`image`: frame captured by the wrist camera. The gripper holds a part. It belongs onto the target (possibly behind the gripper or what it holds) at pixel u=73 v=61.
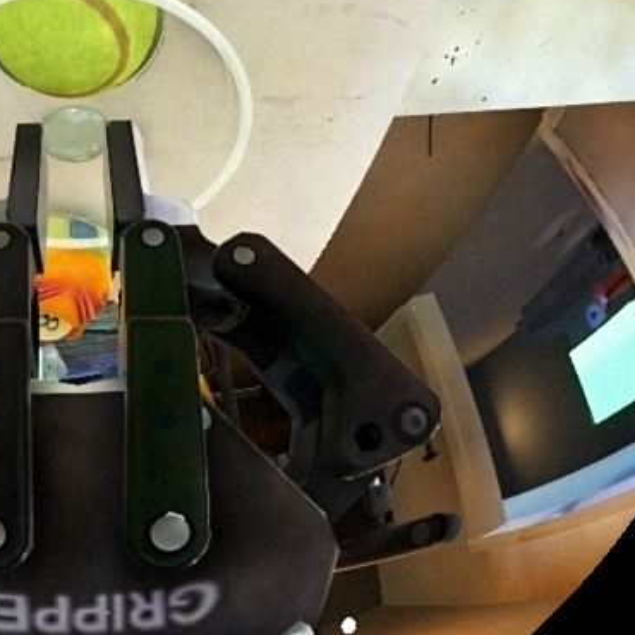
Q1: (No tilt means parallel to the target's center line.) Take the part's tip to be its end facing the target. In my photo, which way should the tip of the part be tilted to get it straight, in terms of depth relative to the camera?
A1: Away from the camera
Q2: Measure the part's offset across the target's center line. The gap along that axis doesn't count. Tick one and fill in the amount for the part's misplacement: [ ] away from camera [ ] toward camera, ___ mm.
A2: Away from camera, 1.5 mm
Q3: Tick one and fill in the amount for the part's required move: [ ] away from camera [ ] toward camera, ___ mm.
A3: Toward camera, 1.5 mm
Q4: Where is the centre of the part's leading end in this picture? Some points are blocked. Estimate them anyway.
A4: [75, 126]
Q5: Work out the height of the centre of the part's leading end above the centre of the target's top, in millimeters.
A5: 30.4 mm
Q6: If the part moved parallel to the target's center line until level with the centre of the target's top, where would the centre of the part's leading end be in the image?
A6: [72, 65]
